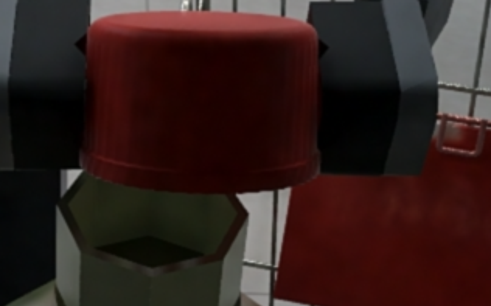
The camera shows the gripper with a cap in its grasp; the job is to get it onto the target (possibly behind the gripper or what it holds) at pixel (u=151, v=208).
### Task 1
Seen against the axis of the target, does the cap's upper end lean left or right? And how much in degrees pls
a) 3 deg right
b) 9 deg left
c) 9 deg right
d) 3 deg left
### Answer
d
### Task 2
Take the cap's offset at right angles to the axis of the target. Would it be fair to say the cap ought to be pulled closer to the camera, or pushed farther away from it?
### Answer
pulled
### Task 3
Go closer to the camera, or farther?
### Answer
Closer.
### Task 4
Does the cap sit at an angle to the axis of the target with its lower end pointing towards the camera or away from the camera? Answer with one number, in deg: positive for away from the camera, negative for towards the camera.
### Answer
-26
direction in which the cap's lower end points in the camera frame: [-0.01, 0.99, 0.13]
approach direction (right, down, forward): [-0.01, 0.84, 0.54]
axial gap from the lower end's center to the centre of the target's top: 7 mm
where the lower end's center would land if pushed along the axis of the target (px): (194, 208)
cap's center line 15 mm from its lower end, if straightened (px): (206, 69)
